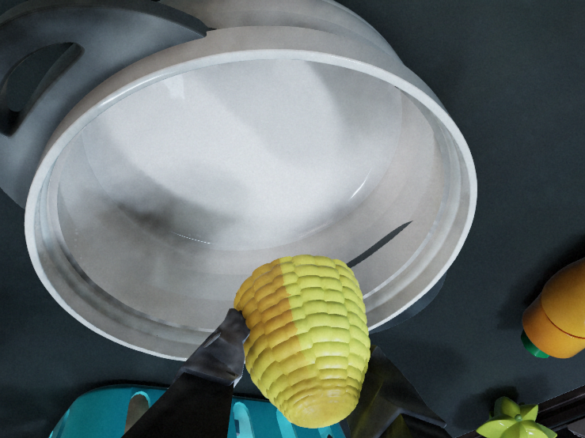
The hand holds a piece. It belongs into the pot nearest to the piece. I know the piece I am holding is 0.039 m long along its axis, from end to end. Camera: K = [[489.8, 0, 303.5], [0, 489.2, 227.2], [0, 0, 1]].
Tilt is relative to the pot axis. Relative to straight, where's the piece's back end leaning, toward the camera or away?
It's leaning toward the camera.
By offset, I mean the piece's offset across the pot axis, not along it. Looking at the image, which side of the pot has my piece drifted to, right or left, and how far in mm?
Right, 6 mm
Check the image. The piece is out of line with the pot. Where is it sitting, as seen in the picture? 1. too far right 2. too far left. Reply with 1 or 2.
1
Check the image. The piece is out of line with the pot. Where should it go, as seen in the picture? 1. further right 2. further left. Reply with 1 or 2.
2
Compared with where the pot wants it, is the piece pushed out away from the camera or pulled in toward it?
Pushed out
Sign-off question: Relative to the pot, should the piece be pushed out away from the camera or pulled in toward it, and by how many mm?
In toward the camera, 18 mm
